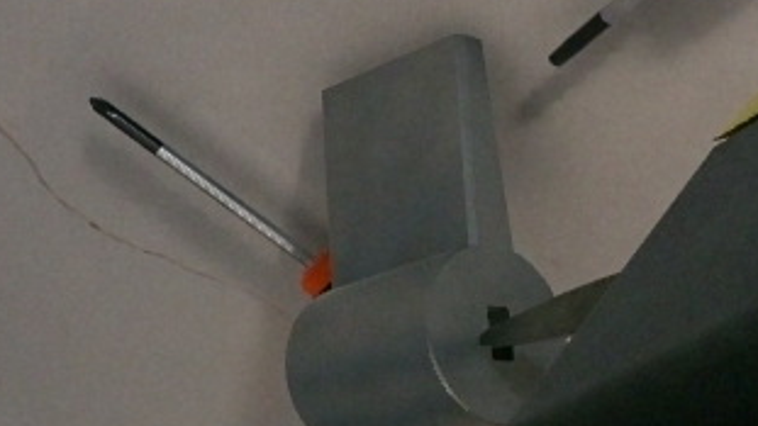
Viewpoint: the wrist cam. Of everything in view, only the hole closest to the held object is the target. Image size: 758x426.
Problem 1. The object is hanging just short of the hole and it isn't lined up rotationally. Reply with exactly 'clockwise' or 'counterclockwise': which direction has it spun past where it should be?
clockwise
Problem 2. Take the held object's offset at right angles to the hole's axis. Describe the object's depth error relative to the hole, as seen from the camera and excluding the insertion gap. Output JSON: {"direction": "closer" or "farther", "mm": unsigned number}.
{"direction": "closer", "mm": 4.7}
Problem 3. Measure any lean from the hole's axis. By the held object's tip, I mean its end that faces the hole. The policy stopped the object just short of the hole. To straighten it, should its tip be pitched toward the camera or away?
Its tip should be pitched toward the camera.
